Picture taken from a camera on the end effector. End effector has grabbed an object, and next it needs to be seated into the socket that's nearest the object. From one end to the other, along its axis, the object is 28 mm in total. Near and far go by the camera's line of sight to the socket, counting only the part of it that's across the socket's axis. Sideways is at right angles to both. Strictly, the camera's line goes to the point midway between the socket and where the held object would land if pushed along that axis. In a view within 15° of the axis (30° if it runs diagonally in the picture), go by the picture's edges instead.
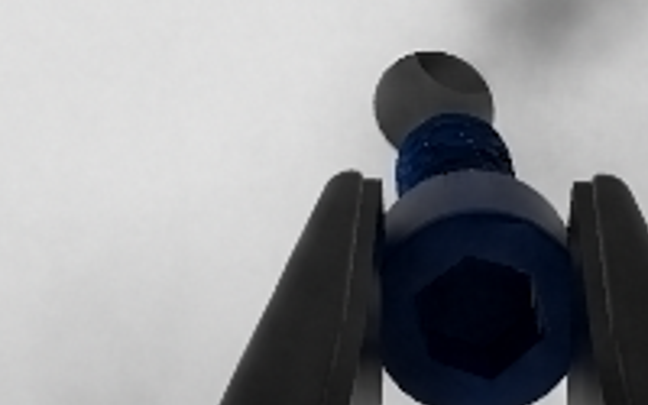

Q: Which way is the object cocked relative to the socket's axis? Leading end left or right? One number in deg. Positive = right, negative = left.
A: -10
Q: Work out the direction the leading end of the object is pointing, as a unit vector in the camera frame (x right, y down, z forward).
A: [-0.03, -0.15, 0.99]
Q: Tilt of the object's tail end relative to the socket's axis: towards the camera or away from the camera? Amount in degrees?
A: Towards, 12°
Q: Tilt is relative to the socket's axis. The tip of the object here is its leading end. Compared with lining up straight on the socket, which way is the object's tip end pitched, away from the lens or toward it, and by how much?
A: Away from the lens, 12°
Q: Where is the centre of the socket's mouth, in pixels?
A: (433, 109)
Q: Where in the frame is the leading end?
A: (452, 166)
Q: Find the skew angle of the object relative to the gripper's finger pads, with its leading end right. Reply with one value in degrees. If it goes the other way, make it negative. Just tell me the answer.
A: -4
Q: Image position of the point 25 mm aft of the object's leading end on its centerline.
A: (475, 297)
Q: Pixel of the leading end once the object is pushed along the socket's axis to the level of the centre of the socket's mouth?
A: (473, 119)
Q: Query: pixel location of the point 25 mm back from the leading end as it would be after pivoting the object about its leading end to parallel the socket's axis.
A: (375, 342)
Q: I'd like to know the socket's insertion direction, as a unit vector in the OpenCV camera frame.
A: [0.21, -0.27, 0.94]
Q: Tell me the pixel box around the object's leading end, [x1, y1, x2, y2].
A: [395, 110, 510, 222]
